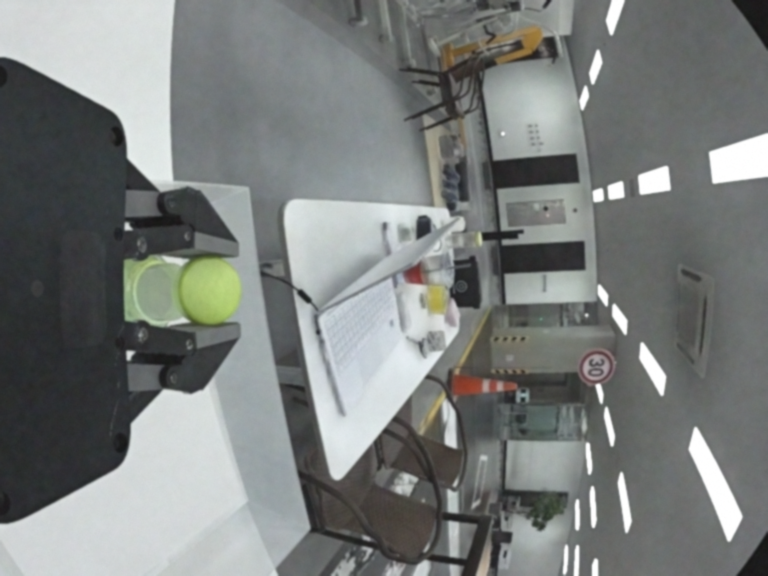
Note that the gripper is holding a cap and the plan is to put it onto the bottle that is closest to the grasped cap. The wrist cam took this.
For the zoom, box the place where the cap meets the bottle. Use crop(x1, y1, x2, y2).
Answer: crop(130, 220, 260, 350)
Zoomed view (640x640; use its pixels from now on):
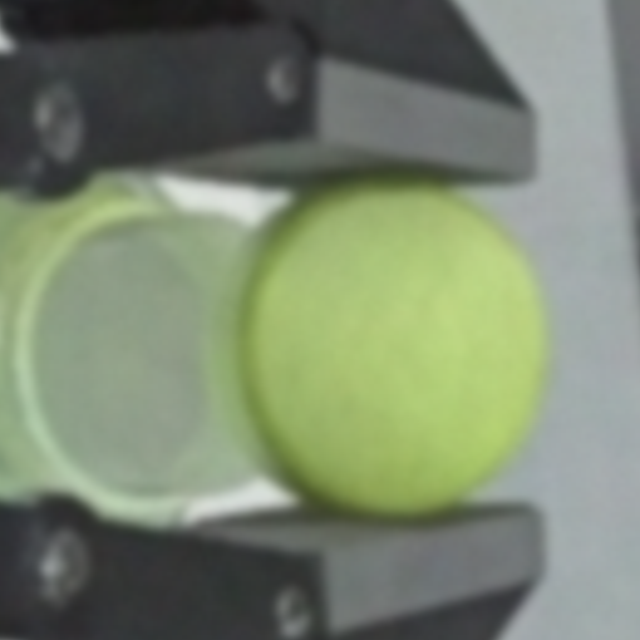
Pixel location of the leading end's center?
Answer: [358, 348]
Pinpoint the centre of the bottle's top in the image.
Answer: [206, 353]
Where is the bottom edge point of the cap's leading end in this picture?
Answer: [370, 513]
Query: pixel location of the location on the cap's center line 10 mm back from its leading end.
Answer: [393, 346]
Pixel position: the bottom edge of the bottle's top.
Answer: [216, 498]
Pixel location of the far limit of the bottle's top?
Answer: [315, 347]
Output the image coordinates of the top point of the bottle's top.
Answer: [200, 208]
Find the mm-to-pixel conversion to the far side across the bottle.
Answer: 8.8
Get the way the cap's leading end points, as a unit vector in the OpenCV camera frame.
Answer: [-0.72, 0.02, 0.70]
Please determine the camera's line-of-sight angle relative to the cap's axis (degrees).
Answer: 18
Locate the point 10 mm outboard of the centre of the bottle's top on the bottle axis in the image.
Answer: [268, 349]
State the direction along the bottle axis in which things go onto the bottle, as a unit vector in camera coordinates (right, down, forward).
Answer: [-0.92, 0.04, 0.40]
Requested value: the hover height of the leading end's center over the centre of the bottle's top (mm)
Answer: 8.0
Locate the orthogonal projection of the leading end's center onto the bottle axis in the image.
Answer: [255, 350]
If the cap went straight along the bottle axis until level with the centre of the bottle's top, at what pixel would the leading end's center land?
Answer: [307, 351]
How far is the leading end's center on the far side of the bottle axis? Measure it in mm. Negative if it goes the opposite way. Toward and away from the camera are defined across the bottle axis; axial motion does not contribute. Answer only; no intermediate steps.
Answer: 11.9
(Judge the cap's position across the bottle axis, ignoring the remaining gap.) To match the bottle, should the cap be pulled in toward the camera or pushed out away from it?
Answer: Pulled in
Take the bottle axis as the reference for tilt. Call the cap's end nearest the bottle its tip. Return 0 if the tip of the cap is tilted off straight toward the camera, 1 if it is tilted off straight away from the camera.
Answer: 1
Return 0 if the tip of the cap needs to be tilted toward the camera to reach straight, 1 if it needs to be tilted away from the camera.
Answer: 0
